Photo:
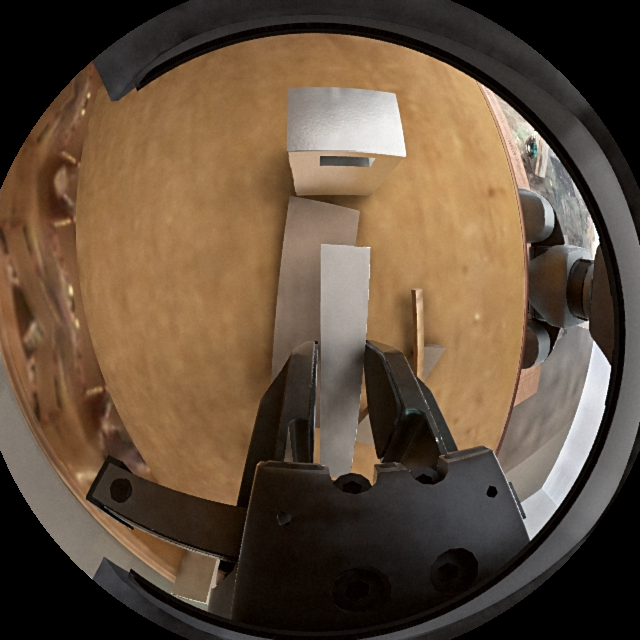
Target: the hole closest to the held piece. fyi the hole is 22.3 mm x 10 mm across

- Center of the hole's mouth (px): (346, 161)
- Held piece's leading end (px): (346, 245)
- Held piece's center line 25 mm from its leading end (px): (343, 304)
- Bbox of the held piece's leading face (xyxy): [320, 244, 370, 247]
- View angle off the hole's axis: 64°
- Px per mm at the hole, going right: 2.4
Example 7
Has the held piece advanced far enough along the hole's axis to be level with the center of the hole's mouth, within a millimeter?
No
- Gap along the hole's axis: 36.4 mm
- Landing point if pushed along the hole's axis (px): (342, 165)
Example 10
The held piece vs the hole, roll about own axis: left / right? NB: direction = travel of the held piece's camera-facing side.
Left
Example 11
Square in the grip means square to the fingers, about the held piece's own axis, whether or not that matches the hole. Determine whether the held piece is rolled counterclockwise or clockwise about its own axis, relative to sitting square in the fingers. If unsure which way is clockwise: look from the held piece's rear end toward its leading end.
Counterclockwise
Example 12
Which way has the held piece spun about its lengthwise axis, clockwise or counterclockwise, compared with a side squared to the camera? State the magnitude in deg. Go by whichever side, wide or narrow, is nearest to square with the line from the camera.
3° counterclockwise
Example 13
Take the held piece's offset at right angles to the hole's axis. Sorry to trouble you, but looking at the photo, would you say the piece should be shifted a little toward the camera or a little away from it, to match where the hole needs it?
toward
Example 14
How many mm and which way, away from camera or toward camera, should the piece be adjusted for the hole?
4.2 mm toward the camera.
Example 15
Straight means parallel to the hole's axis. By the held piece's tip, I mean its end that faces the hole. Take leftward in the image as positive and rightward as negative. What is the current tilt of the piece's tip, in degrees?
-3°
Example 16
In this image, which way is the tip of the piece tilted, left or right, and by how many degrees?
Right, 3 degrees
